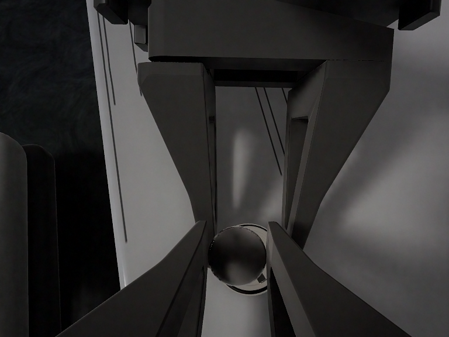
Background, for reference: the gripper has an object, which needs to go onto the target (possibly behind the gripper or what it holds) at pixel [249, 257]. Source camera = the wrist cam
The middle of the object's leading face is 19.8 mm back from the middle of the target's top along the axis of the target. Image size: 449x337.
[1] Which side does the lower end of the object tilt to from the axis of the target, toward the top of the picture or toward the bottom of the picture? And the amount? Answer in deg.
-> Hard to tell from this view: somewhere between 37° up and 8° up. I'd look again from closer, or from another side.

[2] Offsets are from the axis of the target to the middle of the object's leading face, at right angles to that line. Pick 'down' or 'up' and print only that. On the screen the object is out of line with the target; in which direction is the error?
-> down

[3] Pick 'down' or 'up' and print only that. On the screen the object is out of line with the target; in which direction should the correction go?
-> up

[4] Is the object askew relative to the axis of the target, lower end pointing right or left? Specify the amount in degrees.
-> Can't tell exactly from this view: somewhere between 17° left and 13° right. I'd look again from closer, or from another side.

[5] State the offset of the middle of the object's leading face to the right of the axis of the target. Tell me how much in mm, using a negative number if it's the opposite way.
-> -6

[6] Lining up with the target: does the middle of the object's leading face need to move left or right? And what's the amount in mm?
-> 6 mm right
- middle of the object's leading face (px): (237, 254)
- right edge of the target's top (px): (281, 257)
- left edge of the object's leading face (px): (208, 254)
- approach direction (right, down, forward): [0.01, 0.33, 0.94]
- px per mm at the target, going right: 2.5
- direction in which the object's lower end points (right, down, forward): [0.03, 0.07, 1.00]
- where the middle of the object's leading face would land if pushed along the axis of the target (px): (235, 259)
